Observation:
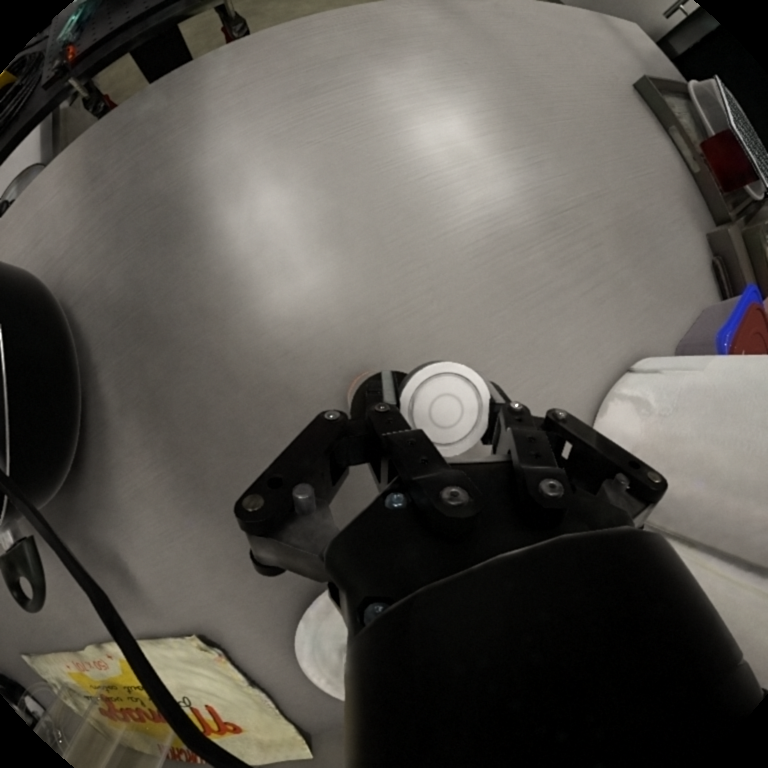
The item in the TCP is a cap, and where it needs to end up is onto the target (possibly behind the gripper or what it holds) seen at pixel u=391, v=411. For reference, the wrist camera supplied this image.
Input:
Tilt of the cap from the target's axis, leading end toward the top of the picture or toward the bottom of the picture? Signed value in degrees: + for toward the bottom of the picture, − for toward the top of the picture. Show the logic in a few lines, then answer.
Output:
Leading end at (439, 405)
10 mm back along its center line: (444, 409)
If it were straight, that would be at (445, 408)
The difference has a component of 1.9 px toward the bottom of the picture
At about 2.37 px/mm, that's 1.9 / 2.37 = 0.8 mm
Its back end leans asin(0.8 / 10) = 5° that way, so its leading end points toward the top of the picture
So: -5

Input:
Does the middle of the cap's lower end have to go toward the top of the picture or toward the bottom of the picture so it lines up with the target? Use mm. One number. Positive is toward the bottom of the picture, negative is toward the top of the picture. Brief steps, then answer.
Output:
Leading end at (439, 405), target at (391, 411)
Gap along the axis ≈ 17.1 mm
Pushed straight on, it lands at (429, 401)
Its miss has a component of 9.3 px toward the top of the picture
Scale that way ≈ 2.02 px/mm
Offset = 9.3 / 2.02 = 4.6 mm
So: 4.6

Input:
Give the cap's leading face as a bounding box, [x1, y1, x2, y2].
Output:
[394, 360, 481, 448]

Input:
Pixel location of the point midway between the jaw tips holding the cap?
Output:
(429, 386)

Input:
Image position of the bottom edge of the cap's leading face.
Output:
(437, 448)

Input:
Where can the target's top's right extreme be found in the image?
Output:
(431, 411)

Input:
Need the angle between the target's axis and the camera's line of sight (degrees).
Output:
11

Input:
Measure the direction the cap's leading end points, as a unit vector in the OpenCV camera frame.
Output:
[-0.07, -0.13, 0.99]
